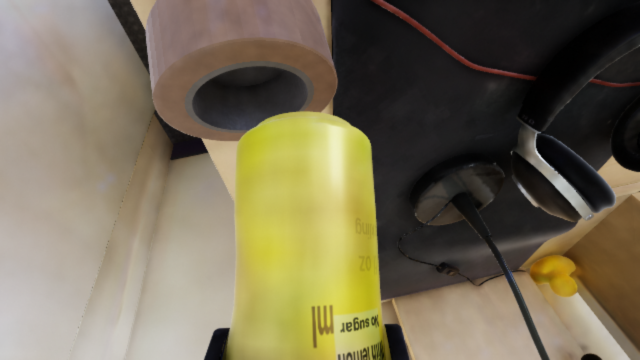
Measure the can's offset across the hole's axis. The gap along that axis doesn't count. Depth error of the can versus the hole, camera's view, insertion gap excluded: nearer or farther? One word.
nearer

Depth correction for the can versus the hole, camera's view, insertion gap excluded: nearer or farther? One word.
farther

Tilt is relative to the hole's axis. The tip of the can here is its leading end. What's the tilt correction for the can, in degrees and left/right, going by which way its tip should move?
13° left

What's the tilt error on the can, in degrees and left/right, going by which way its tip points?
13° right

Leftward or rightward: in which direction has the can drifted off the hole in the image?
Rightward

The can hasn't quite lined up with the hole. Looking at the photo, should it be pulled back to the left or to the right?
It should be pulled back to the left.

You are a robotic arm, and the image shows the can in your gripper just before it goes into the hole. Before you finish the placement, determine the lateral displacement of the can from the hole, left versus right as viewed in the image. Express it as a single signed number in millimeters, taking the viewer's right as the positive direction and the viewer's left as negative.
+23.8 mm
